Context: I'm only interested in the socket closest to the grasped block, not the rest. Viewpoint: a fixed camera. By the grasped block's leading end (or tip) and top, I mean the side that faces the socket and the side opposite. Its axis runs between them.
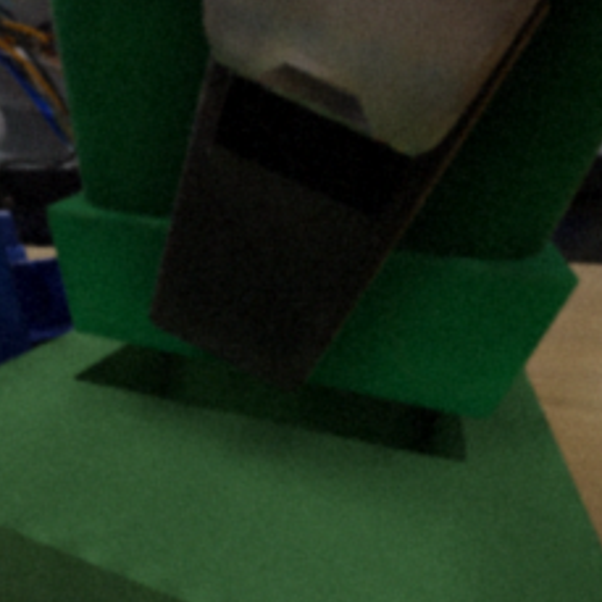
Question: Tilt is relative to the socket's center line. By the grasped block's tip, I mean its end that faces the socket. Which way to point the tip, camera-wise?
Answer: Toward the camera.
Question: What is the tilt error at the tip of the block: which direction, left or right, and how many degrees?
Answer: Left, 4°
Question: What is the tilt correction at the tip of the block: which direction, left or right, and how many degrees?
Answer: Right, 4°
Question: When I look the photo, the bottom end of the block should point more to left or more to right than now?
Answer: right
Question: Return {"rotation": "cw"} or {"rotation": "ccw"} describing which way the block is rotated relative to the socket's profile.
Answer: {"rotation": "ccw"}
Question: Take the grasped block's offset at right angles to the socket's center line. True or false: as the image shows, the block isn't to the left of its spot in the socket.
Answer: True
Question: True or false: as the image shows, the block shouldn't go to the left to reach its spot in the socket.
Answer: False
